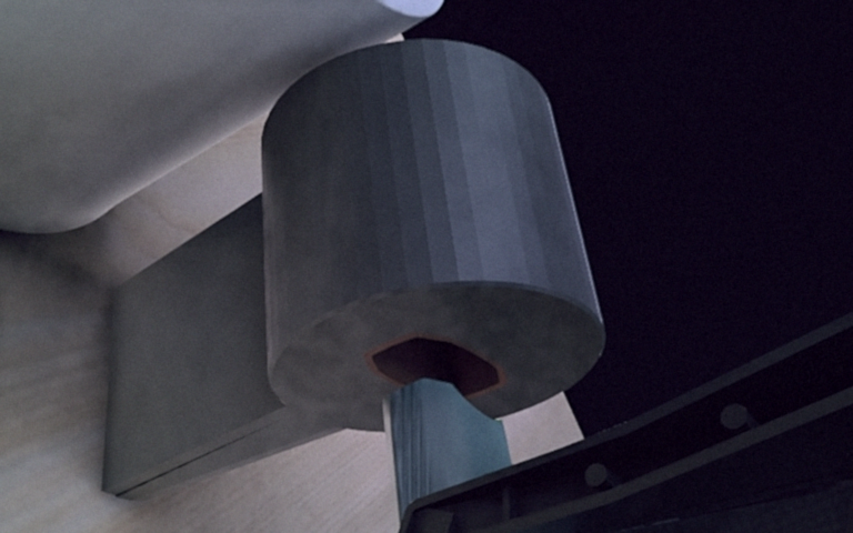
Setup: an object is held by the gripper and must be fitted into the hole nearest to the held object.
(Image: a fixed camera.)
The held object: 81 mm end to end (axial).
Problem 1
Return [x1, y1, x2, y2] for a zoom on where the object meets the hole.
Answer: [310, 253, 590, 533]
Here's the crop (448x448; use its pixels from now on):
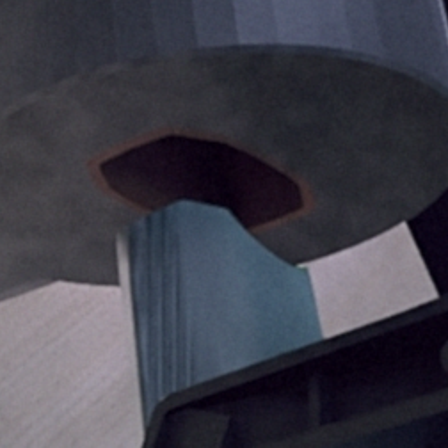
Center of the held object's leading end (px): [218, 262]
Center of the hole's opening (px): [206, 186]
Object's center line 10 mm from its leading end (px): [232, 353]
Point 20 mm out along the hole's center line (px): [231, 373]
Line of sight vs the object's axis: 59 degrees
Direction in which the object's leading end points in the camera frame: [-0.12, -0.75, 0.65]
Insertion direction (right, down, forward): [-0.12, -0.85, 0.51]
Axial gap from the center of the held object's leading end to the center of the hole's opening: 9.7 mm

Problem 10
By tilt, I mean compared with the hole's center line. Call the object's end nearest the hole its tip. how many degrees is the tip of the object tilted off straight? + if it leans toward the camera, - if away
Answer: -9°

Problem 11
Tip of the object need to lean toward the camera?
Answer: Yes

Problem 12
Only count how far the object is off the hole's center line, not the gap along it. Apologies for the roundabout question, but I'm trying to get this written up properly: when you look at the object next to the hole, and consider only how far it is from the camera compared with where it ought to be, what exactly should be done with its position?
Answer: Move it farther from the camera

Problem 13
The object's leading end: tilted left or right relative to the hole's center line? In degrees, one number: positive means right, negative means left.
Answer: -1
